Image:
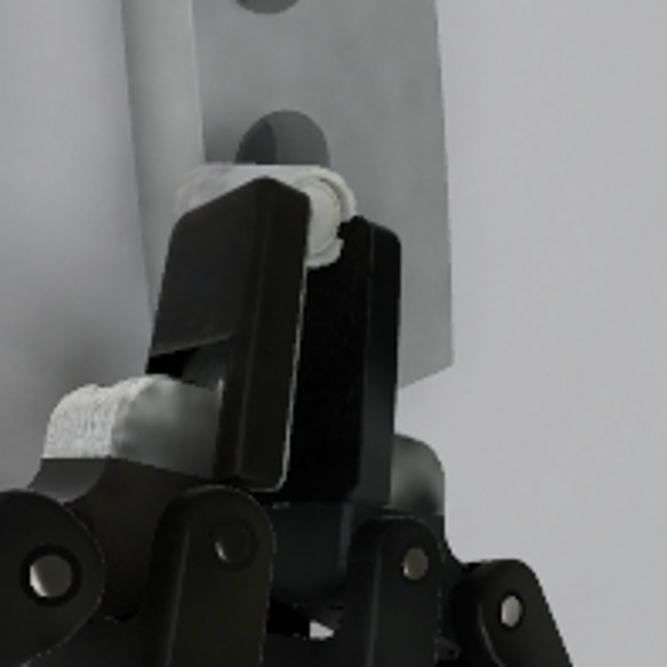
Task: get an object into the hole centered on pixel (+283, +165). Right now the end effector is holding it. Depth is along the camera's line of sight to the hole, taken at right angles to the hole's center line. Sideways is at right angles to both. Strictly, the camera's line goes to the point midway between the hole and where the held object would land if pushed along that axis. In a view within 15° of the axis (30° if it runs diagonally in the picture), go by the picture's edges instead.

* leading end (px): (212, 208)
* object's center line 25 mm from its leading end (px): (304, 216)
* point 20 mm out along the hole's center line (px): (358, 183)
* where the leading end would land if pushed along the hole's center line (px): (209, 206)

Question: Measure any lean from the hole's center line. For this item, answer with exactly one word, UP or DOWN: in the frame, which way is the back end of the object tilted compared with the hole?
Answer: UP

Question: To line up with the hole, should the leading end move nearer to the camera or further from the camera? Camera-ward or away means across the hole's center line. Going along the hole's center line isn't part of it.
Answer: further

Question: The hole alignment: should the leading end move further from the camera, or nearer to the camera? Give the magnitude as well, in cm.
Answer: further, 1.1 cm
